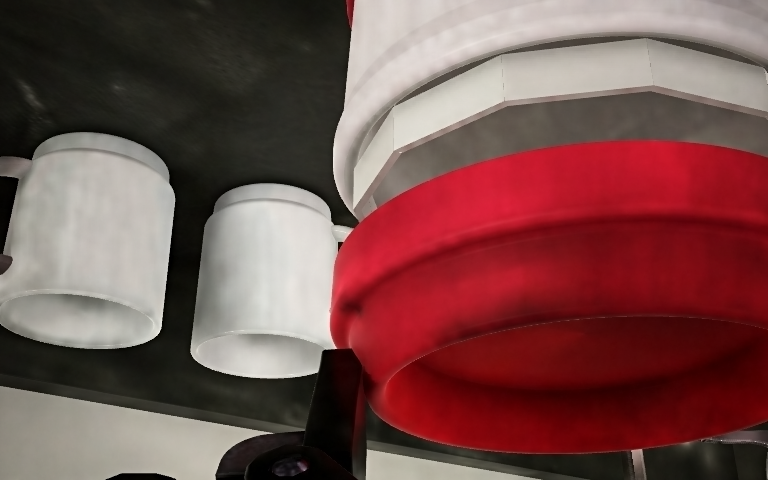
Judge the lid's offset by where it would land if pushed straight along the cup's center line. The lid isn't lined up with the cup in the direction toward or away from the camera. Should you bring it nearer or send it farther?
Nearer
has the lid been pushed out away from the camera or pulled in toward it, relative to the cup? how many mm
pushed out away from the camera, 5 mm
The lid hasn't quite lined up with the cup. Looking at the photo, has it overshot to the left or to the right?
It has overshot to the left.
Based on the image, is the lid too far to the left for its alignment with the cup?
Yes
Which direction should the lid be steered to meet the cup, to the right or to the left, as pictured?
It should be steered to the right.
